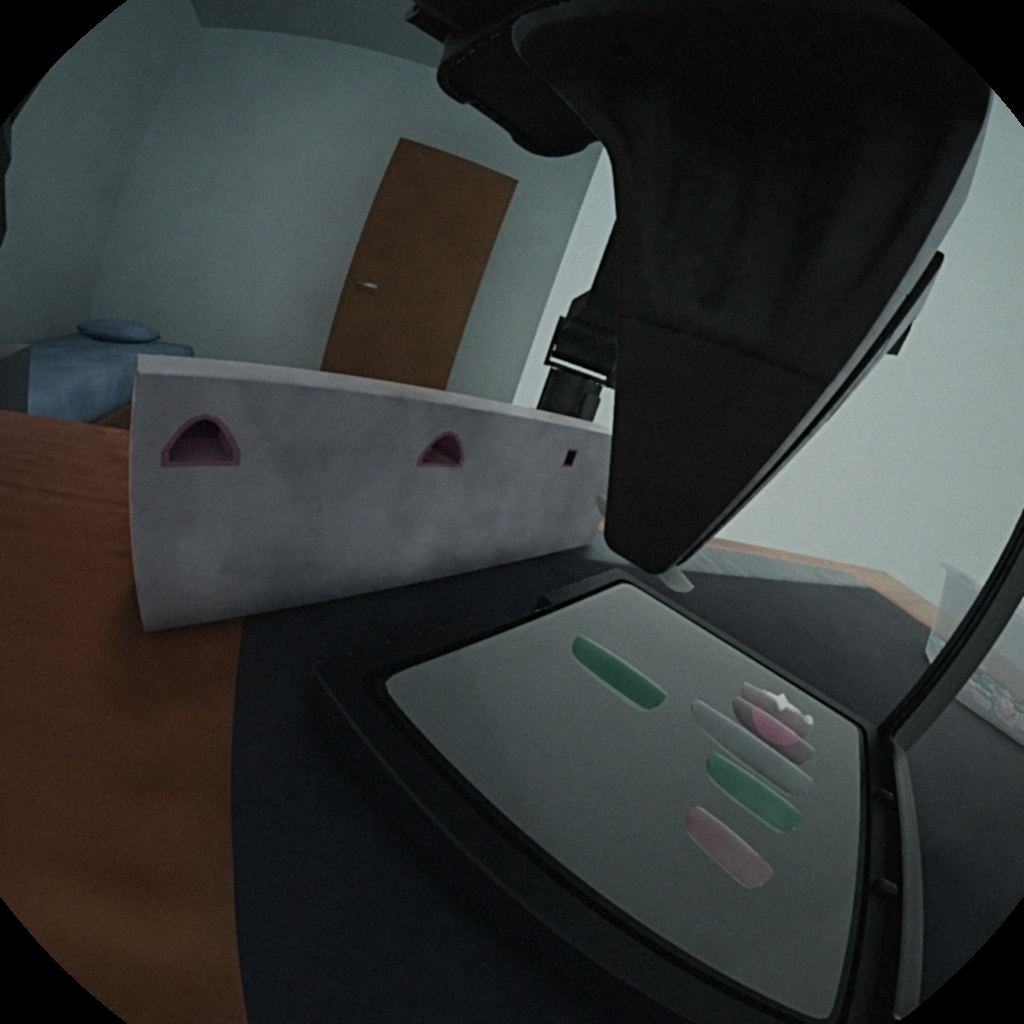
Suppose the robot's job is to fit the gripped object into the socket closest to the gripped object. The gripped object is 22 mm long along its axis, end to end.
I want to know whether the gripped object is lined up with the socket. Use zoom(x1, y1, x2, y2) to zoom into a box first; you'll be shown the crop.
zoom(350, 210, 830, 690)
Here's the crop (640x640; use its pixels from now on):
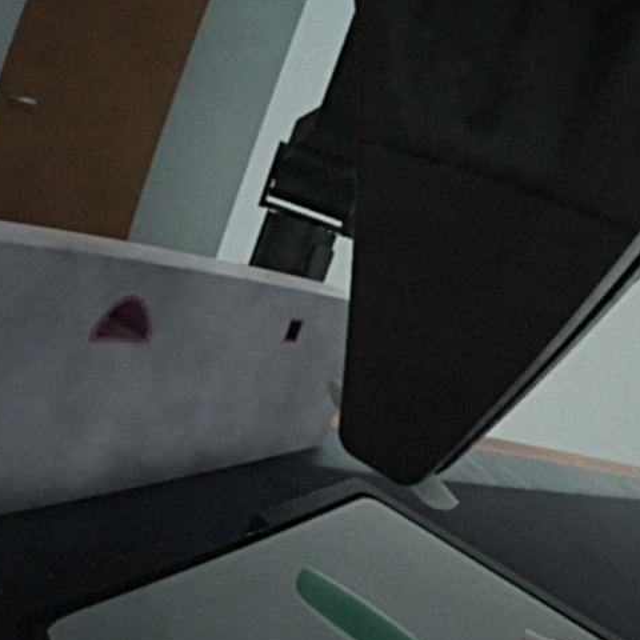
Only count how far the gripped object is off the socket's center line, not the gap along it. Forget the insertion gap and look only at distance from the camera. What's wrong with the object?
Too far from the camera.
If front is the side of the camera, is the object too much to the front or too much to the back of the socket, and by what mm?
Too much to the back, 3.5 mm.
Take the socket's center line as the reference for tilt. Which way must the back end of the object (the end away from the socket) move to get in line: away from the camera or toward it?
Toward it
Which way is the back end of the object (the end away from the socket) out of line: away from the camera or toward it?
Away from the camera
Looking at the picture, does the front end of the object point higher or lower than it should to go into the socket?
higher
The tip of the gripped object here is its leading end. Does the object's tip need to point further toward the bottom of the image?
Yes
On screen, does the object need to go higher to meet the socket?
No
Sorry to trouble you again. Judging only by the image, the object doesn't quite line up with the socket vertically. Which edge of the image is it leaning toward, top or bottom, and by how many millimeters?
Top, 5.7 mm
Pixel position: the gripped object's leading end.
(330, 382)
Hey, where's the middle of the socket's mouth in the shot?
(127, 318)
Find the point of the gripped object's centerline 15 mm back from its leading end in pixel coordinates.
(413, 465)
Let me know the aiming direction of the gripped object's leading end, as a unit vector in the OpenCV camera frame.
[-0.60, -0.67, 0.45]
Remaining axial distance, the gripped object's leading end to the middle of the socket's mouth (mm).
33.1 mm
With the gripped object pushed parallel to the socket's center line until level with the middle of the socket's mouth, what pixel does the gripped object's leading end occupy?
(158, 293)
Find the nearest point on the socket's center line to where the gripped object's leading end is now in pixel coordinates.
(297, 416)
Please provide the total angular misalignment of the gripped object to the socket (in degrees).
16
